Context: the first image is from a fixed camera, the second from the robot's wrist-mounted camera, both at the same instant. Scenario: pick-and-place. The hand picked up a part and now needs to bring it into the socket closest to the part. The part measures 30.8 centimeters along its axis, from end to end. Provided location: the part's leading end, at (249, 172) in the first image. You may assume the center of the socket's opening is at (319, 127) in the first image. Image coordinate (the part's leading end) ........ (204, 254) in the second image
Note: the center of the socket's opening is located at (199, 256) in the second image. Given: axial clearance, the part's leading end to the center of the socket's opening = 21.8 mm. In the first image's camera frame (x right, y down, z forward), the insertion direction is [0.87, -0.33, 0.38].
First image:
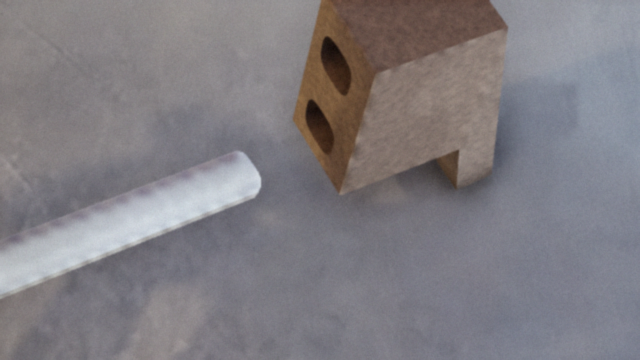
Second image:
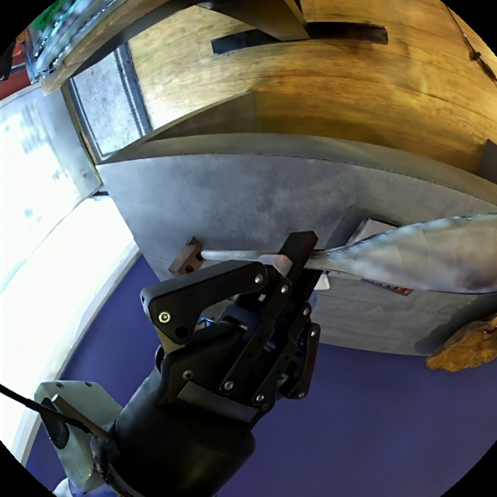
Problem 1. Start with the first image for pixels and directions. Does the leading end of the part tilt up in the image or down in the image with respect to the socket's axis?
Up

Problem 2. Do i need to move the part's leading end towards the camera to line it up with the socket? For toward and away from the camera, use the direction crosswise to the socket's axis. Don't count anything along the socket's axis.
No

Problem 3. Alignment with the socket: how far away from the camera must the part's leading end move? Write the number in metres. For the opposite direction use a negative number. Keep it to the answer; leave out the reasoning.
0.0040

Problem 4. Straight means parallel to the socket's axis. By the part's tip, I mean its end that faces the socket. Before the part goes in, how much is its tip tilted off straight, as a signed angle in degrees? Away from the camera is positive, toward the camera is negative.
+7.4°

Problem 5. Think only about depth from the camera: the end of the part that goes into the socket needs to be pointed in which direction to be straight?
Toward the camera
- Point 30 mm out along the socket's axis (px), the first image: (205, 169)
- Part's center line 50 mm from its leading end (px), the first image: (56, 251)
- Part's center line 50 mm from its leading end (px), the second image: (222, 254)
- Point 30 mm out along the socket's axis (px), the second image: (211, 256)
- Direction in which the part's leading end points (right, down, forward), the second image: [-0.57, 0.02, 0.82]
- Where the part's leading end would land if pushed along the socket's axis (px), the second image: (196, 254)
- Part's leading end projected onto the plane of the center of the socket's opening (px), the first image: (331, 141)

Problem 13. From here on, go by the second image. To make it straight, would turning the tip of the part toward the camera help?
Yes
